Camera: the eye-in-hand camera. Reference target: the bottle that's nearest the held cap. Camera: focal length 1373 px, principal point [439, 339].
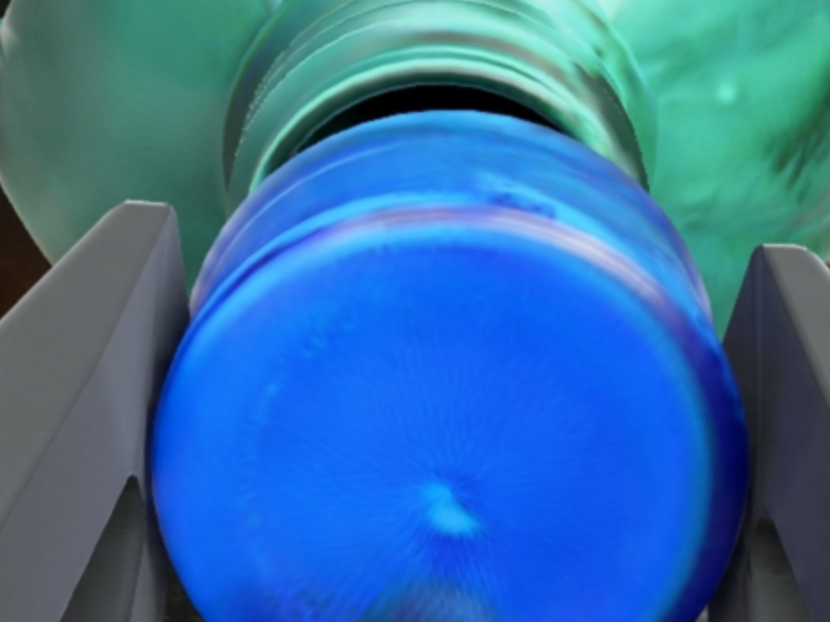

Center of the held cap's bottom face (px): [449, 368]
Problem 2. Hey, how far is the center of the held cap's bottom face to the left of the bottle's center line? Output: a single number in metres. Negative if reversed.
-0.001
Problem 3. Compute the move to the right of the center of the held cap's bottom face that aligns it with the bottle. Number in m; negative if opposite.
-0.001
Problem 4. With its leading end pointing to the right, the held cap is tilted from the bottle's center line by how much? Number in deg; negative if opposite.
0
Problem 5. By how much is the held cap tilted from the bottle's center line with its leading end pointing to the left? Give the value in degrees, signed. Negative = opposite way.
0
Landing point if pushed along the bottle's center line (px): [448, 331]
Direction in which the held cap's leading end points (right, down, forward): [0.00, -0.31, 0.95]
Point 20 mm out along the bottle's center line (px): [439, 403]
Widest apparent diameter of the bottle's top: 398 px
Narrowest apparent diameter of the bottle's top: 363 px
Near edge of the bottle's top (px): [436, 62]
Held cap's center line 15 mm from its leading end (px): [449, 456]
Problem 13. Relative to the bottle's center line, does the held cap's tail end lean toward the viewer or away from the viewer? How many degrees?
9° toward
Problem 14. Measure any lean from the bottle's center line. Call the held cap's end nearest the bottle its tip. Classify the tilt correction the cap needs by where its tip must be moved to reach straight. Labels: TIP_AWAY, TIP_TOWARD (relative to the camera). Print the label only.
TIP_TOWARD
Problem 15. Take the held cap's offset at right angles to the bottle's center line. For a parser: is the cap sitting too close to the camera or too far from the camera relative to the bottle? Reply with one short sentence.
It is too far from the camera.
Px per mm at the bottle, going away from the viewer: 13.4
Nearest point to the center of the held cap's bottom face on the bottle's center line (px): [438, 292]
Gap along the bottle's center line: 0.005 m
